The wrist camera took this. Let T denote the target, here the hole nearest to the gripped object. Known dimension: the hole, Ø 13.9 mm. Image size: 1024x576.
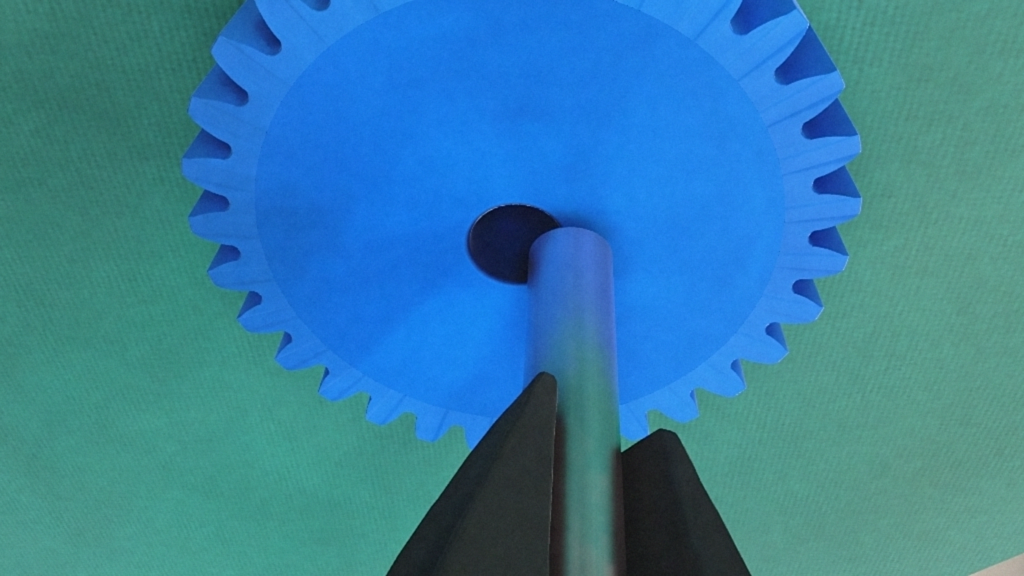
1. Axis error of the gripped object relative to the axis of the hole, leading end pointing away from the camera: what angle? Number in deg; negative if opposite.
-9
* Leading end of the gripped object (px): (570, 254)
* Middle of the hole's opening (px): (516, 245)
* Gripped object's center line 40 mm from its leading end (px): (570, 512)
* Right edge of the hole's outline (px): (564, 246)
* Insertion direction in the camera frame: [0.04, -0.64, 0.77]
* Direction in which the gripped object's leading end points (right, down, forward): [0.05, -0.76, 0.65]
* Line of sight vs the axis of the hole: 37°
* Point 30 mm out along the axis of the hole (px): (506, 396)
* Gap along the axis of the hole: 1.9 mm
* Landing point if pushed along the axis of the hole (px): (570, 246)
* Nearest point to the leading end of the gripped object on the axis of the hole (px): (516, 253)
